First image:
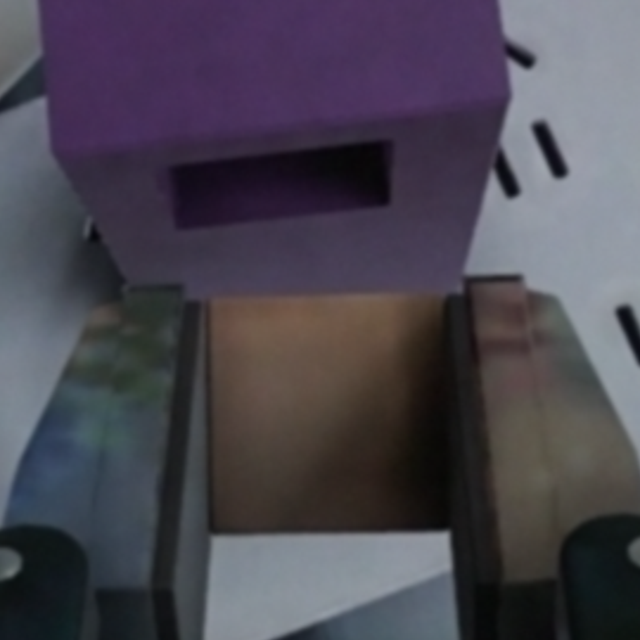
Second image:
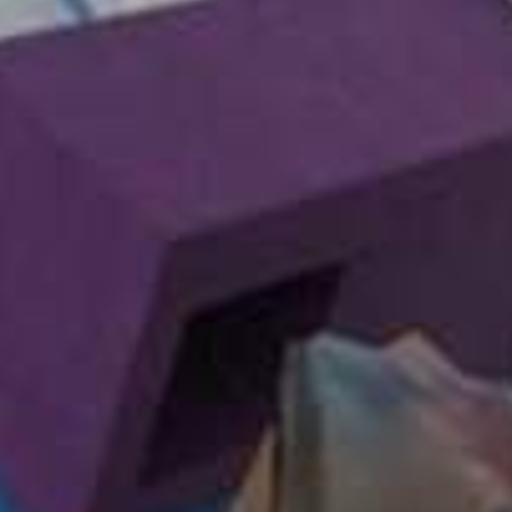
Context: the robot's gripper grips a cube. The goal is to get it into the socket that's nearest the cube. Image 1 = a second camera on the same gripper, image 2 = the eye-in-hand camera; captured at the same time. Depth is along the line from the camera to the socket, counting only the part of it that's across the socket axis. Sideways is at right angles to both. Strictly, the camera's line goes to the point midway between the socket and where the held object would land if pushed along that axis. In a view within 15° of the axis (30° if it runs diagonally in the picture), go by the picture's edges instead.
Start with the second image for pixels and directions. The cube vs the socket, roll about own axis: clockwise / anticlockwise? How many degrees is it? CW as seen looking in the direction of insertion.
0°
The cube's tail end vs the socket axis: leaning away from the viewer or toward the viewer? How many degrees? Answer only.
Away, 8°
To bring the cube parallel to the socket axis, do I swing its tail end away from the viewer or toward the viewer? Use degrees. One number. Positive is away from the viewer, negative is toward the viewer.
-8
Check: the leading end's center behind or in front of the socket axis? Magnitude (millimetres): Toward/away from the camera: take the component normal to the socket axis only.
In front, 5 mm
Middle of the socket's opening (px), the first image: (277, 188)
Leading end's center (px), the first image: (325, 307)
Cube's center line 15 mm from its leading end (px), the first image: (329, 479)
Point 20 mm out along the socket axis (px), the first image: (301, 403)
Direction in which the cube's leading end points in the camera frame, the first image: [-0.01, -1.00, 0.09]
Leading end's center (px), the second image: (311, 445)
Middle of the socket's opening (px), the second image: (242, 373)
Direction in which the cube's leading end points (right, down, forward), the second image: [-0.68, -0.53, 0.51]
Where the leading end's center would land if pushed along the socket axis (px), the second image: (221, 358)
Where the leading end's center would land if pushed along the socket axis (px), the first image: (309, 171)
